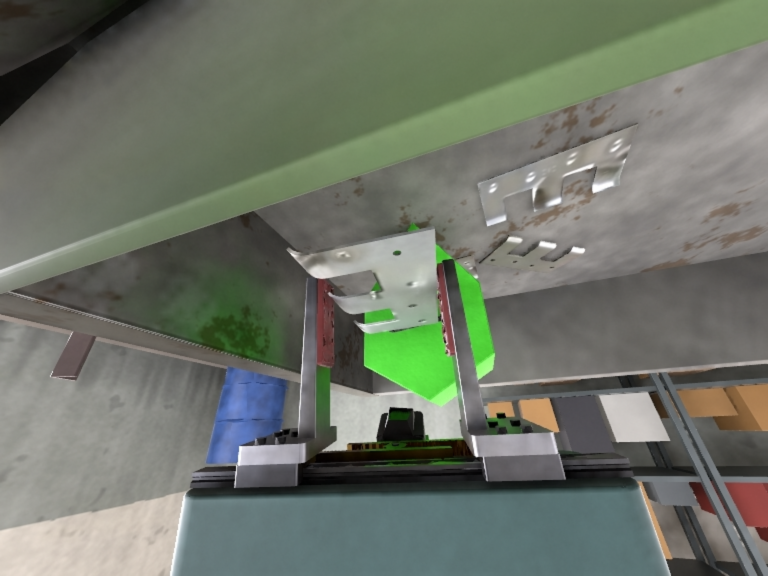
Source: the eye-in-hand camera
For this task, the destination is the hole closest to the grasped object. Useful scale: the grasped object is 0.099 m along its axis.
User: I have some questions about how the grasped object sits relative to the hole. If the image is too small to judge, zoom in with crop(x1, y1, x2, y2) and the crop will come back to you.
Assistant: crop(260, 190, 500, 430)
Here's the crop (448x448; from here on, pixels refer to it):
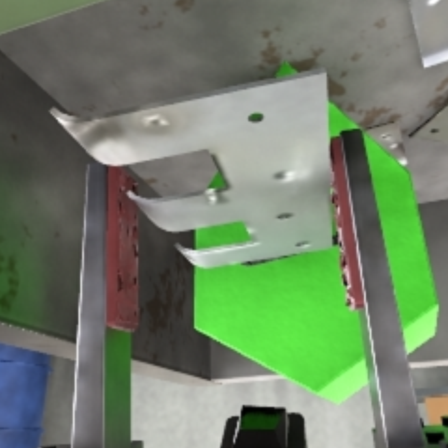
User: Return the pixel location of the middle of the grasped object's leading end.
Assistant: [259, 257]
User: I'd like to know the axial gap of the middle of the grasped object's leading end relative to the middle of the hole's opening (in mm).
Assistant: 25 mm
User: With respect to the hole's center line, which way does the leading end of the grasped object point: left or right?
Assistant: left
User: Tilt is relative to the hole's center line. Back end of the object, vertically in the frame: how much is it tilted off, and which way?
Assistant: 1.9°, down
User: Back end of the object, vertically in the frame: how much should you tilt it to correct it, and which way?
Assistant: 1.9°, up
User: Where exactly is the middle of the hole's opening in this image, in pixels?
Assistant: [301, 249]
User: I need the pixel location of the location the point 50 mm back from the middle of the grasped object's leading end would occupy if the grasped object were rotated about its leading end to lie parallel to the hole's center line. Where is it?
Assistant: [208, 200]
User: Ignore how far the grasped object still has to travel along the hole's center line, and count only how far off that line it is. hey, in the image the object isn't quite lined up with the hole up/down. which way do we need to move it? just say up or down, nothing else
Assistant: up
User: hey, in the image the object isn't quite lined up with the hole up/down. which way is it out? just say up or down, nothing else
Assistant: down
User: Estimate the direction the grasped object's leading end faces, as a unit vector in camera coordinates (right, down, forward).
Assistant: [0.19, 0.42, 0.89]
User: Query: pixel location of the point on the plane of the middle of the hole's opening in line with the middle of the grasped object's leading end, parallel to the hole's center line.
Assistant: [276, 277]
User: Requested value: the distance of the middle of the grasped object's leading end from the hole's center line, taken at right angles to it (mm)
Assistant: 15 mm
